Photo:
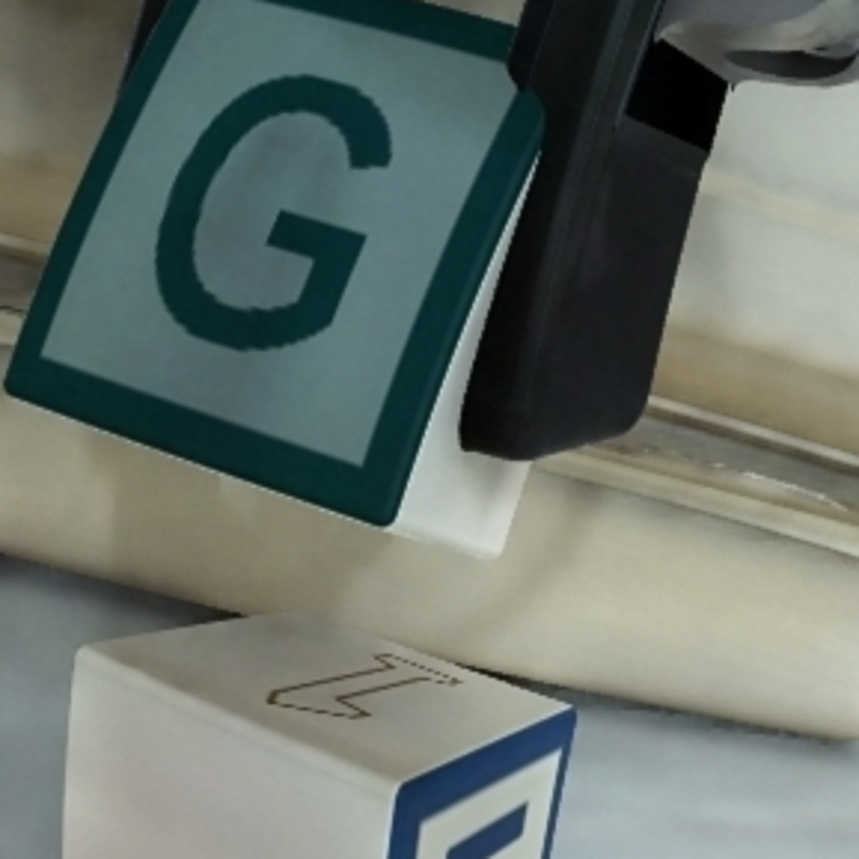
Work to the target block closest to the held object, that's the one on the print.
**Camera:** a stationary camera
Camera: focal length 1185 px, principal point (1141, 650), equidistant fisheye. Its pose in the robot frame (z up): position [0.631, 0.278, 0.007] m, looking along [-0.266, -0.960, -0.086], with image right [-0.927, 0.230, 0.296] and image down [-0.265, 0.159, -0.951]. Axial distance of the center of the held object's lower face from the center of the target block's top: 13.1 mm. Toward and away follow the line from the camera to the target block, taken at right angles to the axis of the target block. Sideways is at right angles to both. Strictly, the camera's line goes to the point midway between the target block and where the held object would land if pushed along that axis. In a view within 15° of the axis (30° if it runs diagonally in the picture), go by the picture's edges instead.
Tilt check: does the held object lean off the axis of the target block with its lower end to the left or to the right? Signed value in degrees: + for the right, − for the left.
-6
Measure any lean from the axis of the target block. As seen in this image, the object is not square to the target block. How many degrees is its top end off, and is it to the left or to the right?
6 degrees, to the right
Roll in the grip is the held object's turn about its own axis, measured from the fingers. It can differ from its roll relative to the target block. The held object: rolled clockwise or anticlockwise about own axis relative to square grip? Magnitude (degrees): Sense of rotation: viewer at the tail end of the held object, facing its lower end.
anticlockwise, 13°
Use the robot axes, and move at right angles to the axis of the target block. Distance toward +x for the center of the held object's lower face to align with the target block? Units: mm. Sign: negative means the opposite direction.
-5.6
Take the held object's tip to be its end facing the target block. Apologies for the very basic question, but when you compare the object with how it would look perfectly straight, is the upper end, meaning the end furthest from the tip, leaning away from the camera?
Yes
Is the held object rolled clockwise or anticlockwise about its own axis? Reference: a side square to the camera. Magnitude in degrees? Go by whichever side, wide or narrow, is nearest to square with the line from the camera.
clockwise, 24°
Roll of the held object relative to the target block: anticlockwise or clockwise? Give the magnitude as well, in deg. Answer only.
anticlockwise, 12°
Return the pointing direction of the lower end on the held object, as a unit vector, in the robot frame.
[0.03, 0.17, -0.99]
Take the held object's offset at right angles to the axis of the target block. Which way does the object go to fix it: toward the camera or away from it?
Away from the camera, 3.8 mm.
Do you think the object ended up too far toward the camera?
Yes
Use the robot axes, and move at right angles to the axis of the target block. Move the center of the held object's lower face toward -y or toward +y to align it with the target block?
-y
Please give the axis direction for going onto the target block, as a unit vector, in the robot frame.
[0.00, 0.00, -1.00]
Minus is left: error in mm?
-8.0 mm
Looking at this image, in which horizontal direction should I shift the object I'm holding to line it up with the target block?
To the right.
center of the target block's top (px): (338, 677)
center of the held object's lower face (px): (267, 487)
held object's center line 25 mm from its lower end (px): (400, 147)
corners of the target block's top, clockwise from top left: (66, 641), (298, 604), (585, 706), (405, 789)
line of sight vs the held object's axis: 89°
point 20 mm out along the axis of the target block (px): (396, 408)
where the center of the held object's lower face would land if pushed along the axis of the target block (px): (234, 673)
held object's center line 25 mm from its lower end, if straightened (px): (371, 125)
